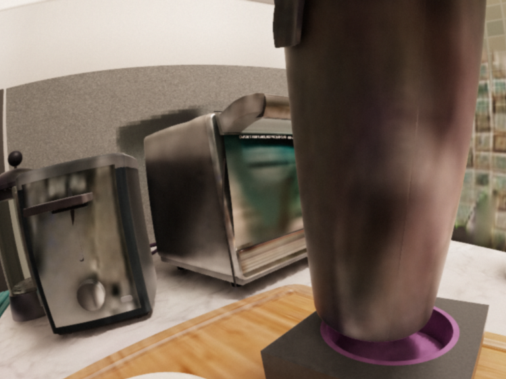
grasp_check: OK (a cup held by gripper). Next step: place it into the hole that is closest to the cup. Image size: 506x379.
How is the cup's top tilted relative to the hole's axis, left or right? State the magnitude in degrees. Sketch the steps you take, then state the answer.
Lower end at (373, 302)
50 mm back along its center line: (377, 229)
If it were straight, that would be at (372, 222)
The difference has a component of 5.7 px right
At about 1.83 px/mm, that's 5.7 / 1.83 = 3.1 mm
Its top leans asin(3.1 / 50) = 4° that way, so its lower end points left
Answer: 4° right
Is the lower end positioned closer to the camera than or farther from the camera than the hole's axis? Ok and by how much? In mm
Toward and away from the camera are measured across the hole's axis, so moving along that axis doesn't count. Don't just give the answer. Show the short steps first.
Lower end at (373, 302), hole at (389, 325)
Gap along the axis ≈ 9.8 mm
Pushed straight in, it lands at (373, 316)
Its miss has a component of 8.6 px farther from the camera
Scale that way ≈ 0.79 px/mm
Offset = 8.6 / 0.79 = 10.9 mm
Answer: 10.9 mm farther
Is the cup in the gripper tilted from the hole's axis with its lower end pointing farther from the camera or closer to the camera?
Farther
